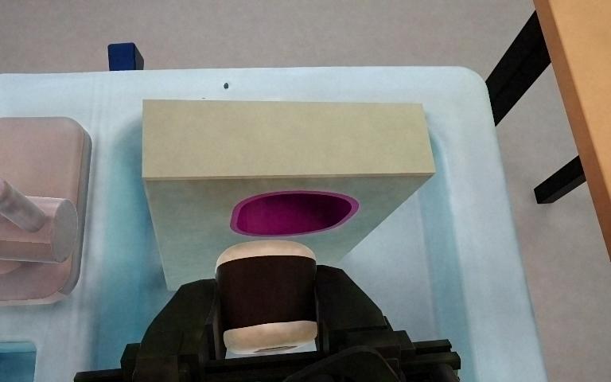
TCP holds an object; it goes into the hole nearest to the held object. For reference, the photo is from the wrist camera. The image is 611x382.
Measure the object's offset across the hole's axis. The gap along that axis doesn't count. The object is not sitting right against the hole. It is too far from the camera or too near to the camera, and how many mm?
Too far from the camera, by 9.3 mm.

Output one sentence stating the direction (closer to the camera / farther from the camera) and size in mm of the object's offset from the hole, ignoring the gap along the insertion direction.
The object is 9.3 mm farther from the camera.

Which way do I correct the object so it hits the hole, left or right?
right

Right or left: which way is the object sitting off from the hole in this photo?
left
